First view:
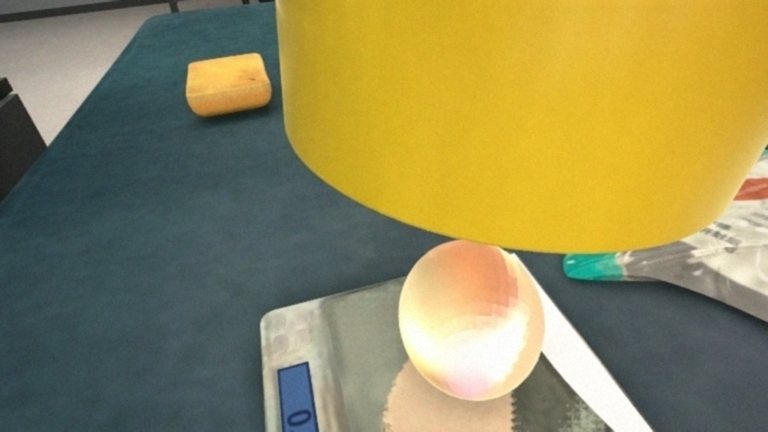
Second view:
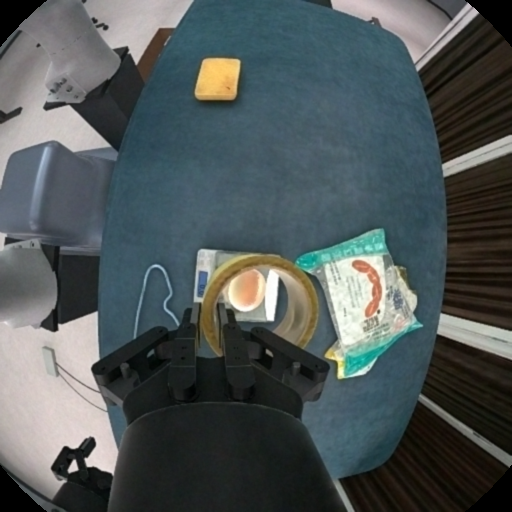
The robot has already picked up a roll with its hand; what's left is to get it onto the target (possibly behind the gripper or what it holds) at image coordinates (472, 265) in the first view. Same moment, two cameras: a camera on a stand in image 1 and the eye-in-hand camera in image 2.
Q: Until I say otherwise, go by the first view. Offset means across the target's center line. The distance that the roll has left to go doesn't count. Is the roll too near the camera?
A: Yes

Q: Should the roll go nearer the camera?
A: No

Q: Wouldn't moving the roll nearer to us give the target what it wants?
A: No

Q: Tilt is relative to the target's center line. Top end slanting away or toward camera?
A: away

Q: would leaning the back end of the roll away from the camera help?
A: no

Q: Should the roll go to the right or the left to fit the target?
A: It should go to the left.

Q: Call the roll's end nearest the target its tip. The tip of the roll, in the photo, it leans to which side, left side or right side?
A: left
